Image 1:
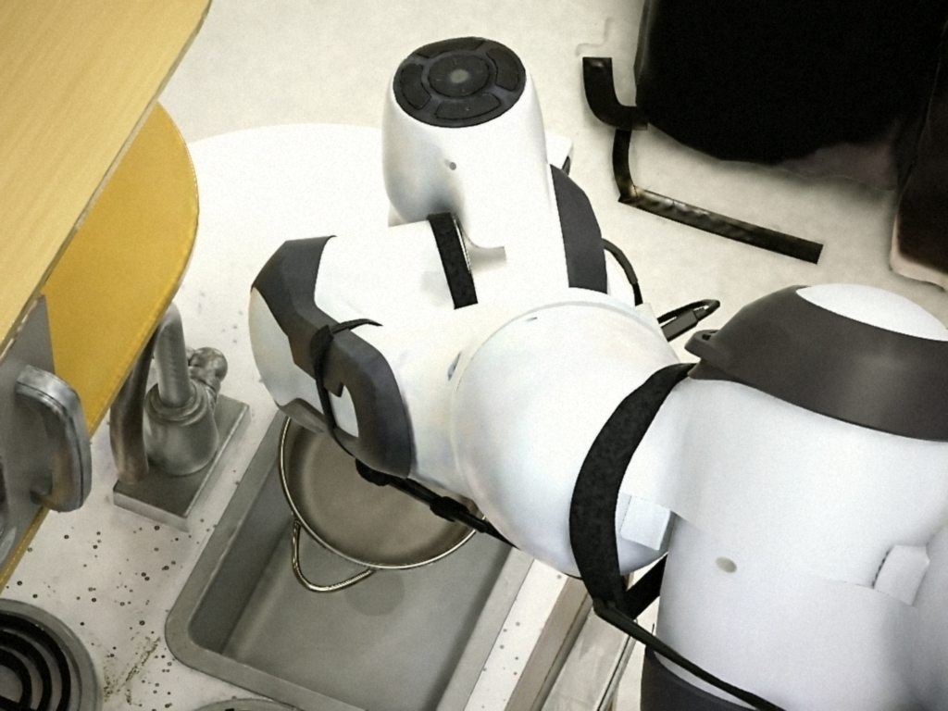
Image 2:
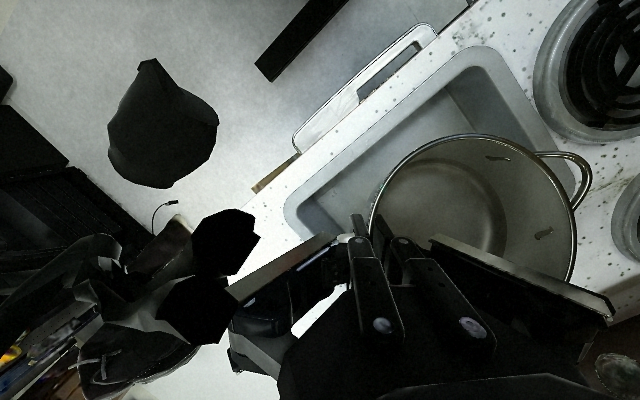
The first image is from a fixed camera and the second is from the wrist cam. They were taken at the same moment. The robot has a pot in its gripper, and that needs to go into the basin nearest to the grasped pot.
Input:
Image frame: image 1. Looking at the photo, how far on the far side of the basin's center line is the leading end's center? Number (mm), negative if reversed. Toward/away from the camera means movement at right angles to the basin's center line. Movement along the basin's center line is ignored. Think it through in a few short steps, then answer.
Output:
Image 1: leading end at (384,480), basin at (377,535)
Image 2: leading end at (426,228), basin at (418,203)
Let g be the gap along the axis, d the offset away from image 1's camera, and s the offset to the right in image 1
s ≈ 4.3 mm
In image 1 it looks 32.9 mm out along the axis: 0.52 g + 0.86 d = 32.9
In image 2 it looks -9.0 mm across the axis (right is positive): -0.94 d - 0.35 s = -9.0
Solving: g = 50.1 mm, d = 8.0 mm
So: 8.0
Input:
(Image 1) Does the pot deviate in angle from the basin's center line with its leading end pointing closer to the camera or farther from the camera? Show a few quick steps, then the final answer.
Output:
Leading end at (384,480)
10 mm back along its center line: (385,477)
If it were straight, that would be at (385,471)
The difference has a component of 4.9 px closer to the camera
At about 1.42 px/mm, that's 4.9 / 1.42 = 3.5 mm
Its rear end leans asin(3.5 / 10) = 20° that way, so its leading end points farther from the camera
So: farther
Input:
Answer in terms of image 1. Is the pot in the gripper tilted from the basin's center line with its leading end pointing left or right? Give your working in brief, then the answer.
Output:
Leading end at (384,480)
10 mm back along its center line: (385,477)
If it were straight, that would be at (385,471)
The difference has a component of 0.8 px right
At about 1.68 px/mm, that's 0.8 / 1.68 = 0.5 mm
Its rear end leans asin(0.5 / 10) = 3° that way, so its leading end points left
So: left
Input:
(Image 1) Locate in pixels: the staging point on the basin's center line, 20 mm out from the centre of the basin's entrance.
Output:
(377,518)
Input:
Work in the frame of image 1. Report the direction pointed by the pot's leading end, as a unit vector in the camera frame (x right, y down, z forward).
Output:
[-0.07, 0.24, 0.97]
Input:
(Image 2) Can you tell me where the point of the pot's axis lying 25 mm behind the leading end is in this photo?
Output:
(441,232)
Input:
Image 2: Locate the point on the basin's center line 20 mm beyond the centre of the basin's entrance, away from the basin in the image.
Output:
(424,210)
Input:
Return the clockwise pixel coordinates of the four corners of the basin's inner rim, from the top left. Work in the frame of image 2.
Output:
(290,211), (479,56), (565,193), (377,303)
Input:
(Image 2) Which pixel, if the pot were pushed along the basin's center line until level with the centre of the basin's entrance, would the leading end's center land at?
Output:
(410,207)
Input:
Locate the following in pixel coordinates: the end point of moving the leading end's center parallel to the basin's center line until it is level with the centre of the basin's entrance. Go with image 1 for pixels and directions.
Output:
(384,524)
